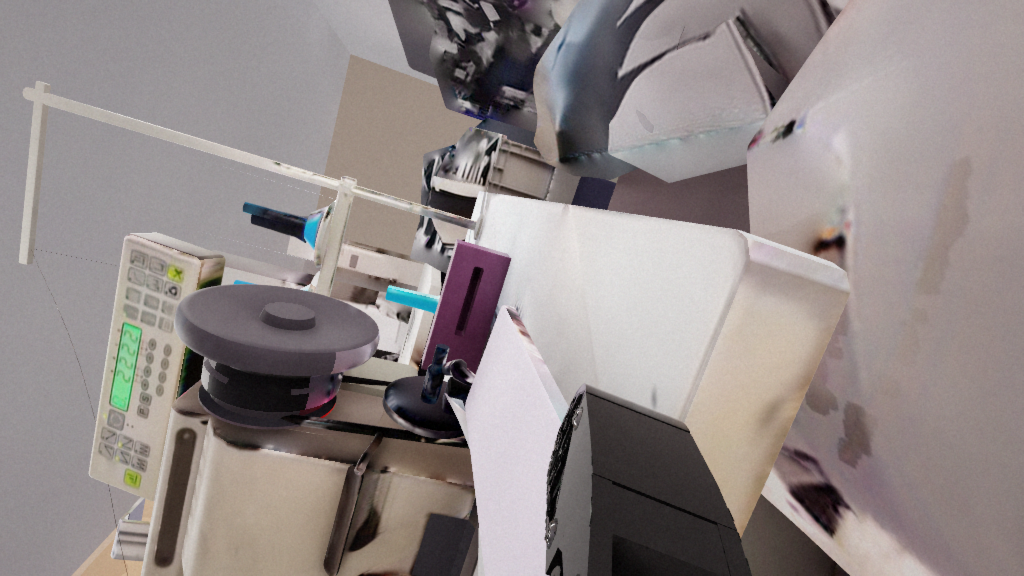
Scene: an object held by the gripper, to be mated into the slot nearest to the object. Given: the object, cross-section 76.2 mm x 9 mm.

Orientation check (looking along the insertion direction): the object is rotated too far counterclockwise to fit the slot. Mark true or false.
False
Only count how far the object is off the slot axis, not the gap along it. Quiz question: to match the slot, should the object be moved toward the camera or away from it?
Away from it
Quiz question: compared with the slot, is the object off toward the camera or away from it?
Toward it
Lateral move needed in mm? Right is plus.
-5 mm
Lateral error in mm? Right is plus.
5 mm
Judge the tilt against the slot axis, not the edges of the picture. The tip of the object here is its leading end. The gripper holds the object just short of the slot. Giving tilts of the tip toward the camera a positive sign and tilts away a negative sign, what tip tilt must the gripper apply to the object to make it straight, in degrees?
-2°
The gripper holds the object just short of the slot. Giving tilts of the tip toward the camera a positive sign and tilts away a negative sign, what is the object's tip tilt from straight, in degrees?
+2°
